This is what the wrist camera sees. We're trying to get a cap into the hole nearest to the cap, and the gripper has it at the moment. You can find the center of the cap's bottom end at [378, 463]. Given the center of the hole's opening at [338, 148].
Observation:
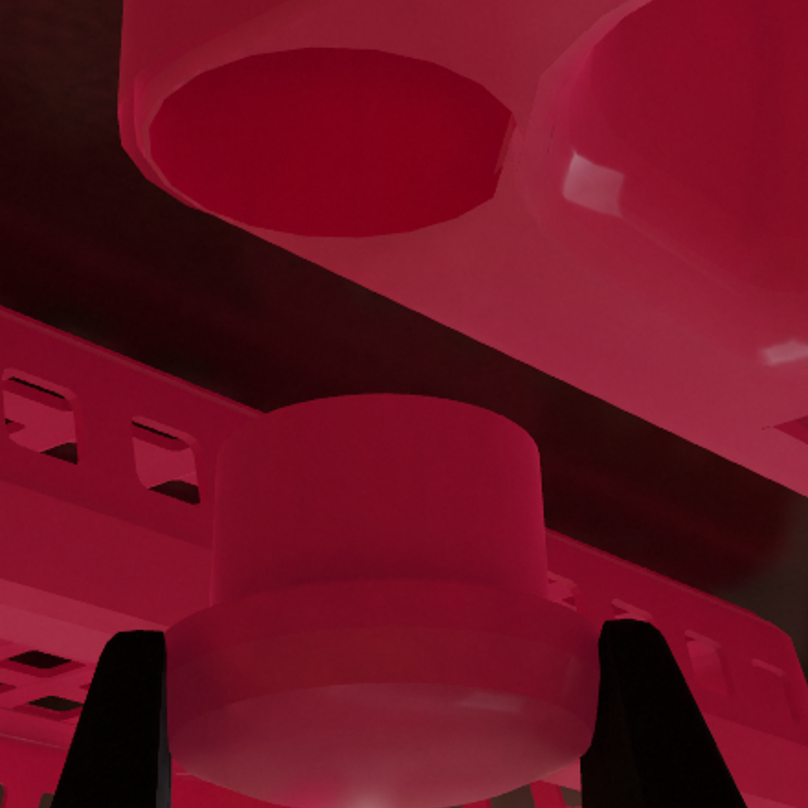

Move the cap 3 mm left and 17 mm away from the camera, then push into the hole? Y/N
No. That move goes the wrong way. Tilt the cap's back end 2° away from the camera, pivoting on its leading end. Shift the cap 3 mm left and 17 mm towards the camera. Then slide it straight in.
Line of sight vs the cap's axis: 66°
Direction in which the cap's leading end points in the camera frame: [-0.04, -0.90, 0.44]
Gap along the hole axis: 15 mm
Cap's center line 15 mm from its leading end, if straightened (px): [379, 676]
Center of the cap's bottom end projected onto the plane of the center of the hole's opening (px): [378, 266]
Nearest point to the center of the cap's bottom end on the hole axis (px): [336, 363]
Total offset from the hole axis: 17 mm
